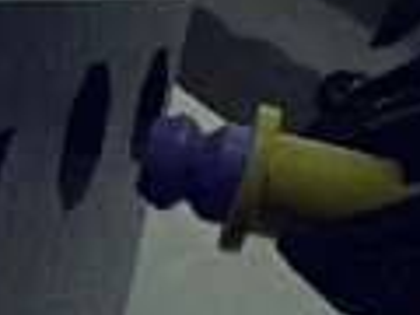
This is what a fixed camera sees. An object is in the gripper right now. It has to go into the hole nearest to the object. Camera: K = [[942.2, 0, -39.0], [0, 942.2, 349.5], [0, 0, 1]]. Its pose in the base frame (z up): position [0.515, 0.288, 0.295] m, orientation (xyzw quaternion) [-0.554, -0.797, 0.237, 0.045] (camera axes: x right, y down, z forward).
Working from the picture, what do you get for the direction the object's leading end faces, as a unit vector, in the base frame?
[0.07, -0.99, 0.14]

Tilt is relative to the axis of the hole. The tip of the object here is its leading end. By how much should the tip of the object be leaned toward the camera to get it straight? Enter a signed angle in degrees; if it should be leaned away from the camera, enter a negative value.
-9°

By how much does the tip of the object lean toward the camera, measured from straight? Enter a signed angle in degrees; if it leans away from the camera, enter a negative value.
9°

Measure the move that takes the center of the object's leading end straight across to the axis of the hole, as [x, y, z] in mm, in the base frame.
[3.4, 0.0, 6.1]

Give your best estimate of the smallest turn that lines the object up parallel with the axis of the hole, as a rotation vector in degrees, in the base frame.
[8, 0, -4]

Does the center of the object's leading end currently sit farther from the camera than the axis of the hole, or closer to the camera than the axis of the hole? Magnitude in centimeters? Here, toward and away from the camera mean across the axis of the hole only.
0.69 cm farther

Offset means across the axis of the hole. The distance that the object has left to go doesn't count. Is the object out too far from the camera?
Yes

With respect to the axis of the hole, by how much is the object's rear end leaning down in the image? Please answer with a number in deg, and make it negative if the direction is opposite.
+1

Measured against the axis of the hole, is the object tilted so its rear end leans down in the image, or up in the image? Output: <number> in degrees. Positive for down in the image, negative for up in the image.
+1

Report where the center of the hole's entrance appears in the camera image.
[85, 137]

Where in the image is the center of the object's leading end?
[145, 156]

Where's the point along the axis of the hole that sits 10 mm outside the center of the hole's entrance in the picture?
[157, 152]

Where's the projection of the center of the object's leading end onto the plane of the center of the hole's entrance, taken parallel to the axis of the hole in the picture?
[96, 145]

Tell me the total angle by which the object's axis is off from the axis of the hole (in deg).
9
